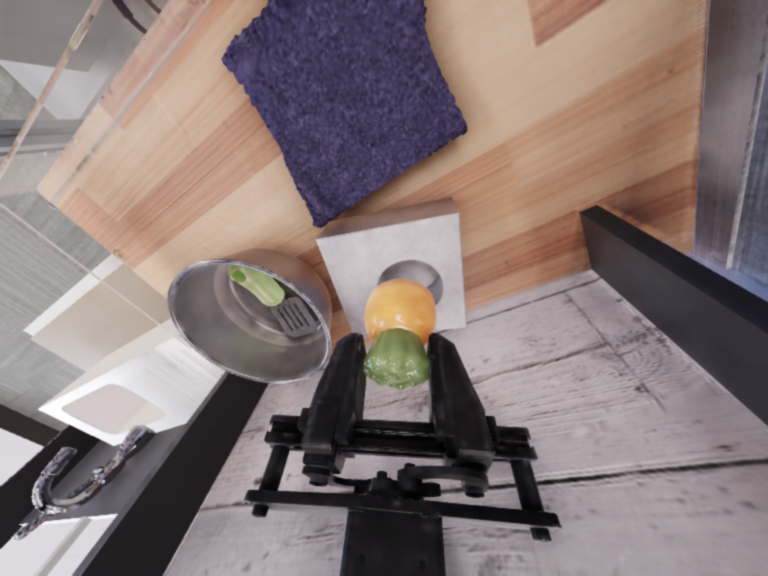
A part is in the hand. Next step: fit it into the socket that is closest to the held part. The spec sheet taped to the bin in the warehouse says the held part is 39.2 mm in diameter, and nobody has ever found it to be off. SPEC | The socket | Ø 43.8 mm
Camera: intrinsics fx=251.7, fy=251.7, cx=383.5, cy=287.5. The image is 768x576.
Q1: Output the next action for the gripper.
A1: Tilt the part's tail end 10 degrees toward the viewer, pivoting on its leading end. Shift the part 4.8 mm to the right and 6.1 mm away from the viewer. Then push it straight in.
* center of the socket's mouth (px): (409, 289)
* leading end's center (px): (401, 300)
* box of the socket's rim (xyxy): [377, 259, 443, 315]
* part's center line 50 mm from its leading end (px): (396, 383)
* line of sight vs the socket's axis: 34 degrees
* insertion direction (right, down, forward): [0.10, -0.56, 0.82]
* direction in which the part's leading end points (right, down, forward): [0.09, -0.69, 0.72]
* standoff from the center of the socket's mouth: 20.4 mm
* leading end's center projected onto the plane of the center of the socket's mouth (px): (402, 281)
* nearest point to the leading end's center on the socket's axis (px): (409, 309)
